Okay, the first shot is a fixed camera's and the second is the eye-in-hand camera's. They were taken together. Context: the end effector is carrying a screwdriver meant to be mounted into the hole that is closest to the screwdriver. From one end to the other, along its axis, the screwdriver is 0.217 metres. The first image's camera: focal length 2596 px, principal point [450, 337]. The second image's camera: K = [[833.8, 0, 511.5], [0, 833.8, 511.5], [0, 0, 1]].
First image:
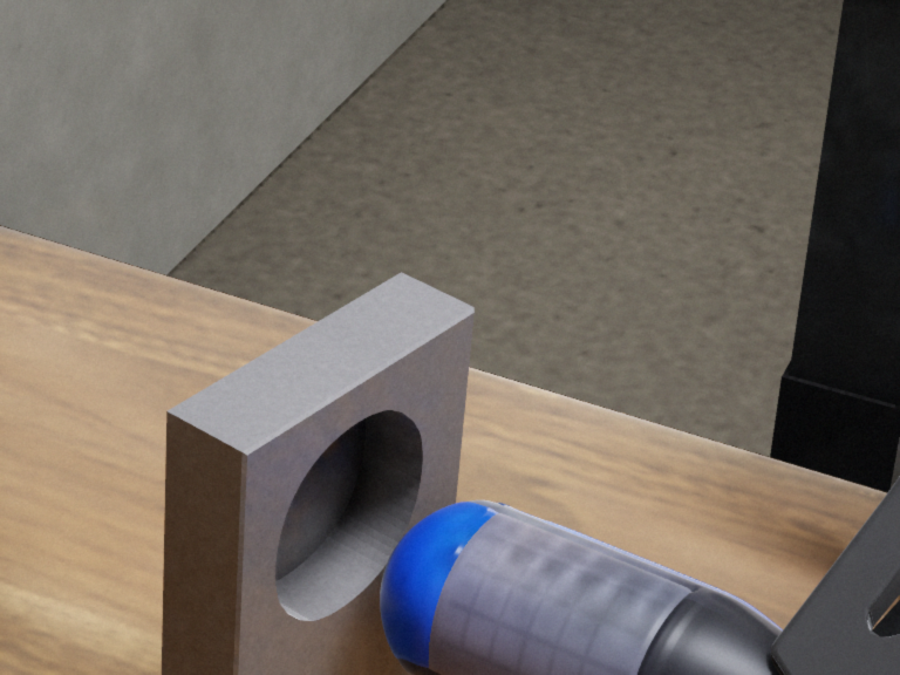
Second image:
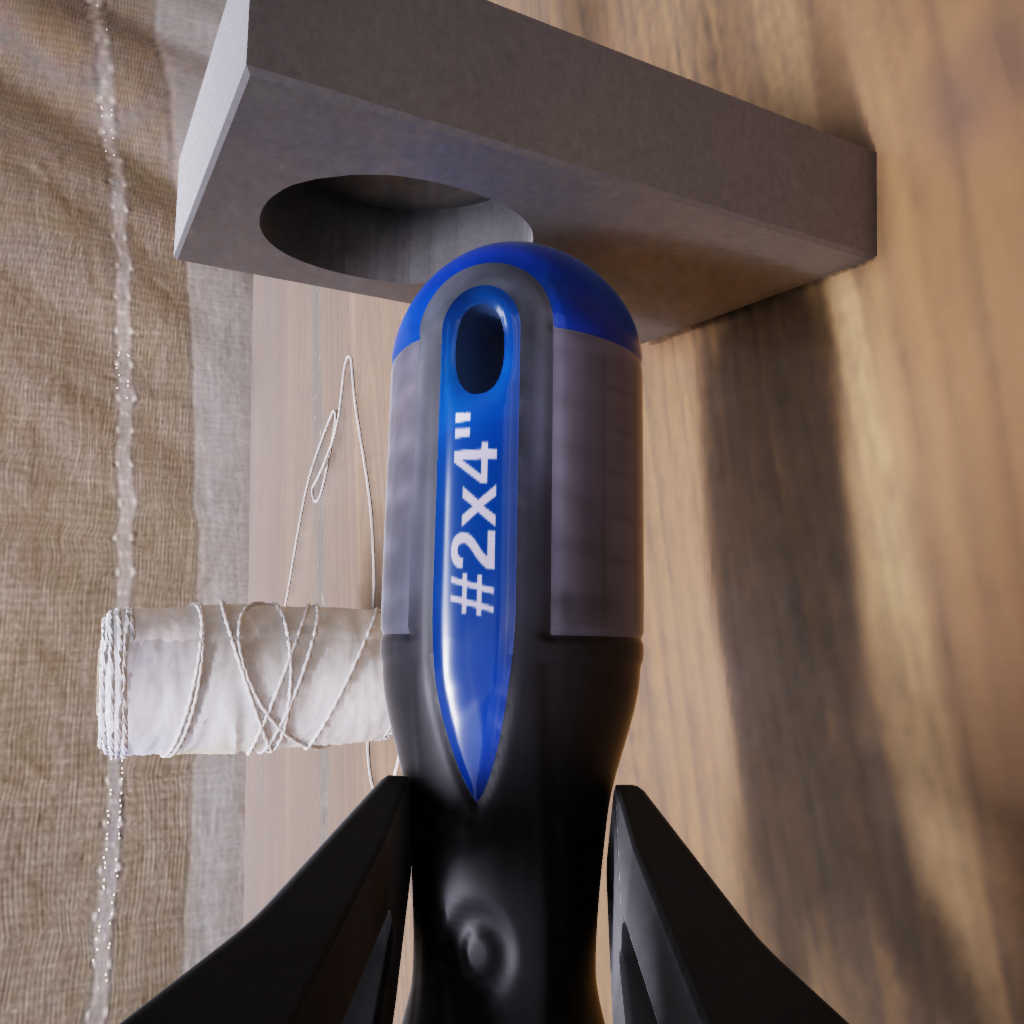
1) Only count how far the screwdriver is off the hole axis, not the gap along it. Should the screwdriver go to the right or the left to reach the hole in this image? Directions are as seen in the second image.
The left

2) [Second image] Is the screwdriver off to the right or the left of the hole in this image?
The right

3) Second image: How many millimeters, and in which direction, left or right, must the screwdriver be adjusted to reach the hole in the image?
17.1 mm, left

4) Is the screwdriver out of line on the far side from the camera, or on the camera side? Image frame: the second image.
On the camera side, 3.1 mm.

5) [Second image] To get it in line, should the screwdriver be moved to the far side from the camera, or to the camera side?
To the far side from the camera, 3.1 mm.

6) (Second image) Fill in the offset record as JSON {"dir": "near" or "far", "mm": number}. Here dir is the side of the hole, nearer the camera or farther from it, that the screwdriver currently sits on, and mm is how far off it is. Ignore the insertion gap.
{"dir": "near", "mm": 3.1}

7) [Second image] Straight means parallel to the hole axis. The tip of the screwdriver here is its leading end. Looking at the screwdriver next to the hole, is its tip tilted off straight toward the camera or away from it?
Its tip is tilted off away from the camera.

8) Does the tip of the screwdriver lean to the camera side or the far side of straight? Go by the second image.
It leans to the far side, by 6°.

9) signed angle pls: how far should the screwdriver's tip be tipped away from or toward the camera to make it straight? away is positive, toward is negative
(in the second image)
-6°
